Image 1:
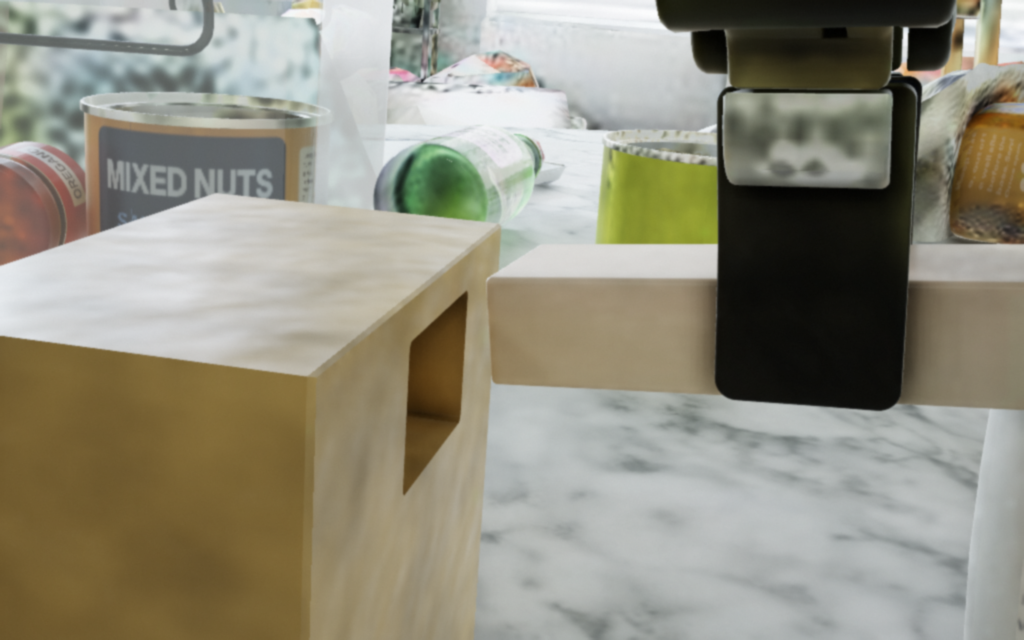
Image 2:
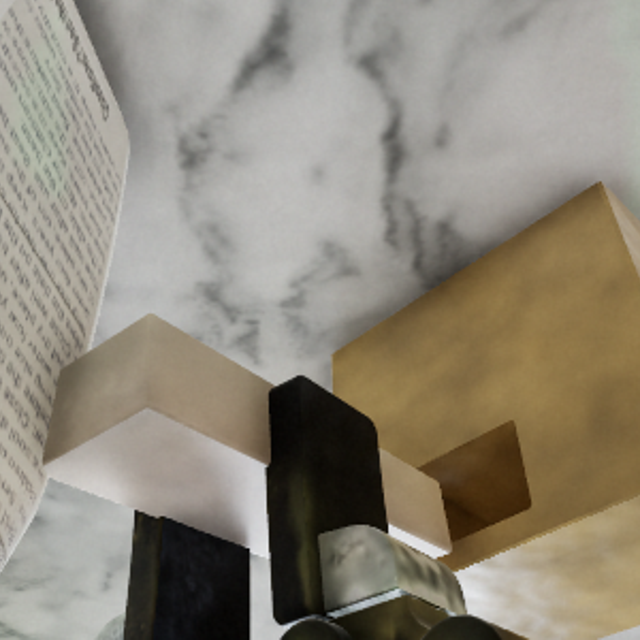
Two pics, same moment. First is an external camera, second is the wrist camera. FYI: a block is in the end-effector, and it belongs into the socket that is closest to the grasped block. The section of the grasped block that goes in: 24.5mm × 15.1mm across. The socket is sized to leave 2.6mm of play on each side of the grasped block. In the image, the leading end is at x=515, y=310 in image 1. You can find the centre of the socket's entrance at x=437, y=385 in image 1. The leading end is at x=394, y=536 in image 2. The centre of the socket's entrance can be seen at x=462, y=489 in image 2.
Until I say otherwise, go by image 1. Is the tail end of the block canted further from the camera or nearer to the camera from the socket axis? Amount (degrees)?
8.4° nearer
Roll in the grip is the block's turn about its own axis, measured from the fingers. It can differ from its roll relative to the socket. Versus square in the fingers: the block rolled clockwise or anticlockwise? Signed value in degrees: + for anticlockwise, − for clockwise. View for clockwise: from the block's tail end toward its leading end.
1.0
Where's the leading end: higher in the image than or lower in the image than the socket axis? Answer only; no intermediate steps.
higher
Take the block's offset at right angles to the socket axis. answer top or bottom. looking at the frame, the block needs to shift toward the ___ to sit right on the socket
bottom
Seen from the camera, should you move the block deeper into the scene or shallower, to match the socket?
Shallower
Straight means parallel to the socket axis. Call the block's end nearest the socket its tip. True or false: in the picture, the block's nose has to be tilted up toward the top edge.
True
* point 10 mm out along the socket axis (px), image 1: x=510, y=395
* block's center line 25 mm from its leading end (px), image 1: x=692, y=314
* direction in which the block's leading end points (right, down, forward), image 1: [-0.95, -0.03, 0.32]
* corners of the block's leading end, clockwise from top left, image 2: x=342, y=521, x=440, y=481, x=454, y=552, x=350, y=590
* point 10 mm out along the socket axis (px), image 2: x=430, y=471
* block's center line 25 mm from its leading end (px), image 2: x=317, y=499
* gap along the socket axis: 8 mm
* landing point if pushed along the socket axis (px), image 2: x=419, y=549
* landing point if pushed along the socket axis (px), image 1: x=463, y=304
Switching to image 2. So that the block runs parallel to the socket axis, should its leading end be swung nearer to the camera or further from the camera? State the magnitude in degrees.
9.7° nearer
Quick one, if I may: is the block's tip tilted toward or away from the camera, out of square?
Away
